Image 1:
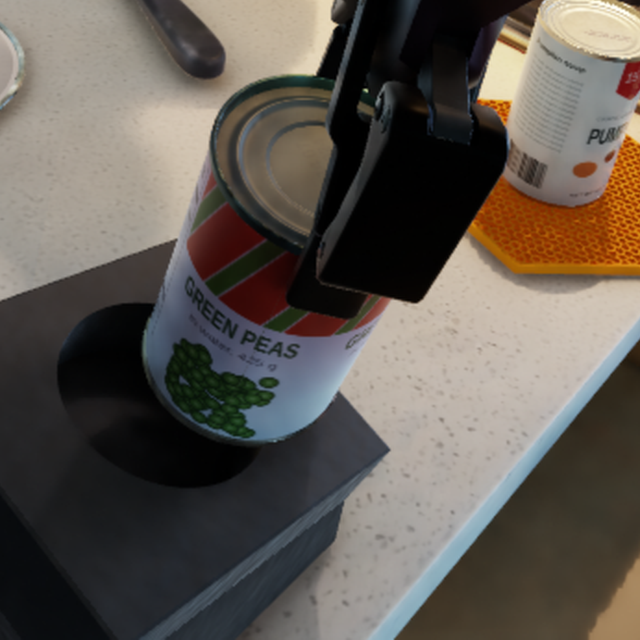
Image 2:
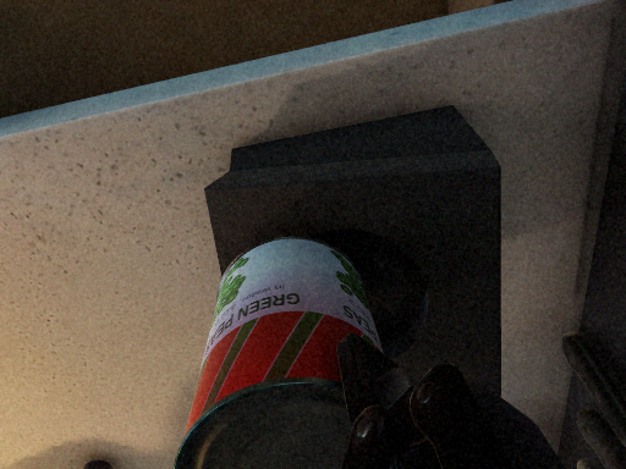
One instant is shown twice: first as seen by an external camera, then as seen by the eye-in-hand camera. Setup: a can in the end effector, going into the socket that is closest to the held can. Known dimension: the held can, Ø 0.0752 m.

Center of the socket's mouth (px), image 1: (168, 389)
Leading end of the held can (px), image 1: (244, 355)
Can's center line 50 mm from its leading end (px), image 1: (279, 279)
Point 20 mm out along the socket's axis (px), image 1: (191, 356)
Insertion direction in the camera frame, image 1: [-0.54, 0.67, 0.50]
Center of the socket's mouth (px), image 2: (349, 301)
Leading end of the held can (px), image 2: (292, 303)
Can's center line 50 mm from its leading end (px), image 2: (294, 362)
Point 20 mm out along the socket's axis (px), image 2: (343, 320)
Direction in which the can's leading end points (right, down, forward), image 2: [-0.05, -0.37, 0.93]
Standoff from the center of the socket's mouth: 13 mm
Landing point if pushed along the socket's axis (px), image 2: (297, 291)
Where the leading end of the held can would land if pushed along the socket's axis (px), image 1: (229, 375)

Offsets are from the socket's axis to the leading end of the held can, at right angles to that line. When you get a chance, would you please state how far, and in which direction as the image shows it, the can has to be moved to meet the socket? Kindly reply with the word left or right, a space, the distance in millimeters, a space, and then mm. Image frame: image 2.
right 27 mm

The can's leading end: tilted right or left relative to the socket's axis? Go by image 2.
Left

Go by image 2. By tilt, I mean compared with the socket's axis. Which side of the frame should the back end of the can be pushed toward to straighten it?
Left
